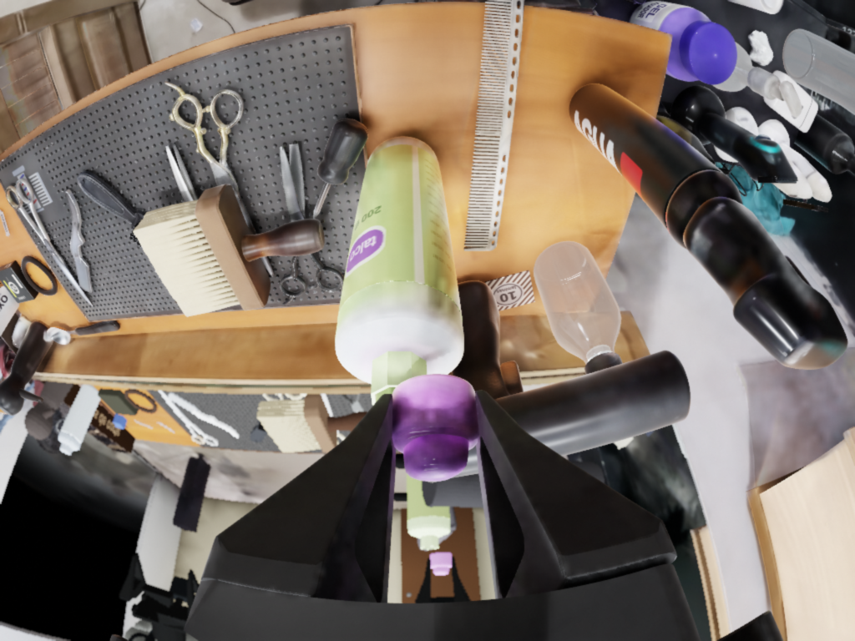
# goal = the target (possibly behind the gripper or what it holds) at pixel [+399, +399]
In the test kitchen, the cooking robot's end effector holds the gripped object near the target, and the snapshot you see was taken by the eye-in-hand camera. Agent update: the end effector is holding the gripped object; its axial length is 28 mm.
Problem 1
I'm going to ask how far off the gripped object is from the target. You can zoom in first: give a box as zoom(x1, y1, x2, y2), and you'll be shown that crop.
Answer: zoom(330, 290, 530, 490)
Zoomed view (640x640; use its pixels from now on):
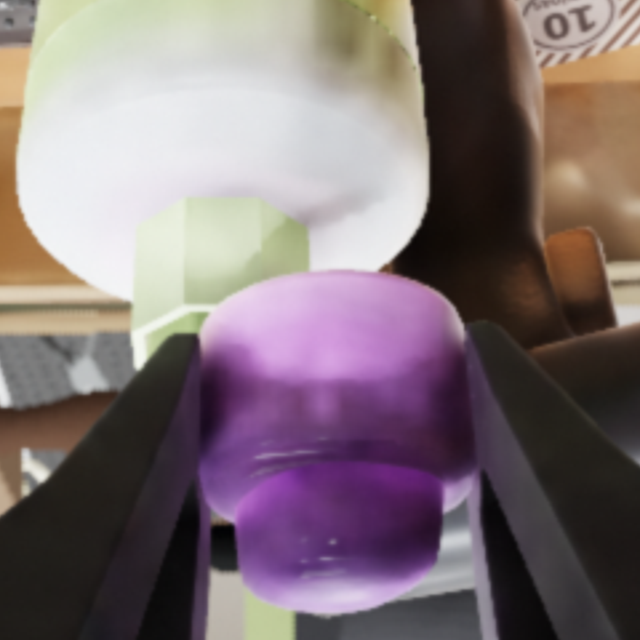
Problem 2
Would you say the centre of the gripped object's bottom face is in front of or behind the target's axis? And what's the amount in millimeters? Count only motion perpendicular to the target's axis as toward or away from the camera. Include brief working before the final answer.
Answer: Leading end at (330, 335), target at (222, 352)
Gap along the axis ≈ 6.4 mm
Pushed straight on, it lands at (327, 283)
Its miss has a component of 66.5 px toward the viewer
Scale that way ≈ 4.58 px/mm
Offset = 66.5 / 4.58 = 14.5 mm
Final answer: 14.5 mm in front
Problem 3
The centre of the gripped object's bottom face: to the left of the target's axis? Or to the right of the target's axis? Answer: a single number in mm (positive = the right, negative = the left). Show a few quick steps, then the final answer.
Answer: Leading end at (330, 335), target at (222, 352)
Gap along the axis ≈ 6.4 mm
Pushed straight on, it lands at (327, 283)
Its miss has a component of 106.8 px to the right
Scale that way ≈ 8.99 px/mm
Offset = 106.8 / 8.99 = 11.9 mm
Final answer: 11.9
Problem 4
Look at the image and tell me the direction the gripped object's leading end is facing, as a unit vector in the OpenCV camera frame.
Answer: [-0.04, -0.76, 0.65]
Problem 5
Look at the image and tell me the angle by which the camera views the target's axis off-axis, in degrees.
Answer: 61
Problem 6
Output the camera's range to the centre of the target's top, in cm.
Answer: 14.1 cm
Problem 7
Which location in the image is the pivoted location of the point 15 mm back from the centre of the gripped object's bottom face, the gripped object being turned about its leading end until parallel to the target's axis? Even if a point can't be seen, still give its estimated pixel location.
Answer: (338, 467)
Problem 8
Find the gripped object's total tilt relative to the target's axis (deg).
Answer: 1
